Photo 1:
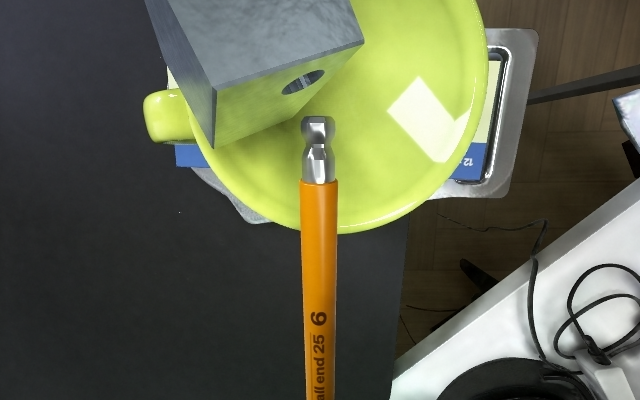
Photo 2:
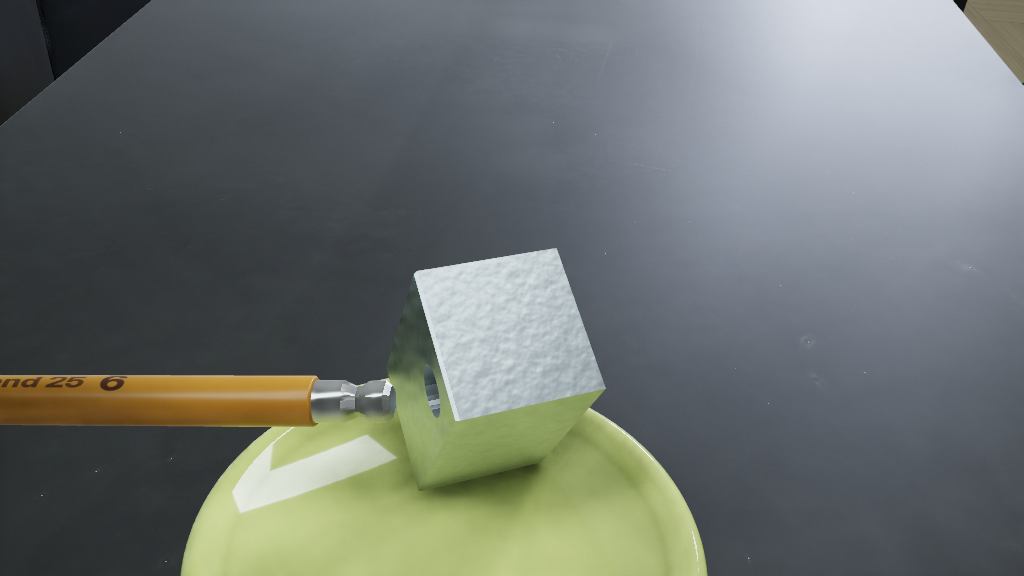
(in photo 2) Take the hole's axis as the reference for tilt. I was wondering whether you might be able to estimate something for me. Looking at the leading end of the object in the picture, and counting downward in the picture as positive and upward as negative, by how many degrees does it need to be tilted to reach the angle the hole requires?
-12°

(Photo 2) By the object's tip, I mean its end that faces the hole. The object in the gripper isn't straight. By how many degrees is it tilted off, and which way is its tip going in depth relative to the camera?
23°, tip toward the camera

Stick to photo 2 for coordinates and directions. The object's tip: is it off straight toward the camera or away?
Toward, by 23°.

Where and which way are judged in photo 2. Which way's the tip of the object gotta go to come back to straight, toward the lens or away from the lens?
Away
